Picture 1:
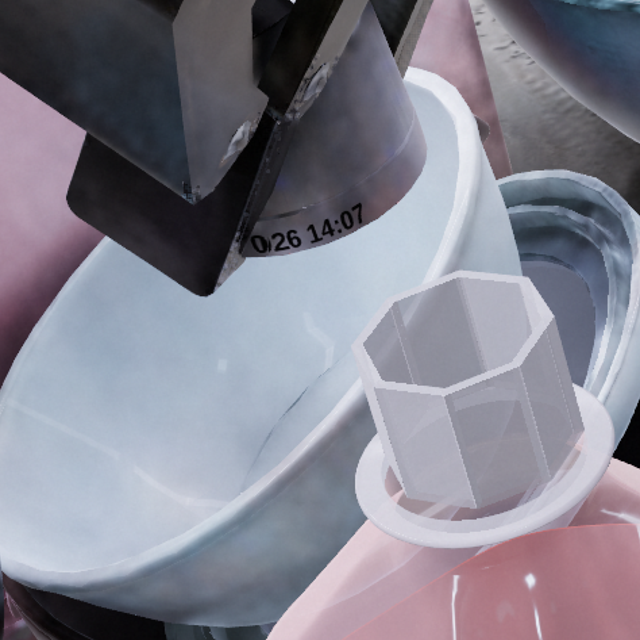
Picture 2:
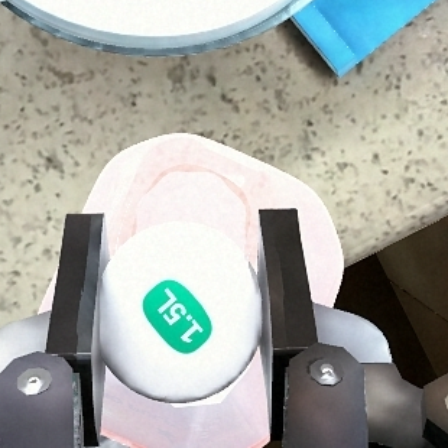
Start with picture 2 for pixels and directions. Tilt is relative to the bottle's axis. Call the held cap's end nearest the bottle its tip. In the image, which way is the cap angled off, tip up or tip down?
Tip down
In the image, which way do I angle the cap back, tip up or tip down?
Tip up
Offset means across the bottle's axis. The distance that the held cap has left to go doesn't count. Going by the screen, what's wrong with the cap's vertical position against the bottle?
It's high
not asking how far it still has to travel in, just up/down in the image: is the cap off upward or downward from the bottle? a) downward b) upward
b
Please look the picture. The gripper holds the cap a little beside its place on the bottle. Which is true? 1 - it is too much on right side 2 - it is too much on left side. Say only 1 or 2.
2
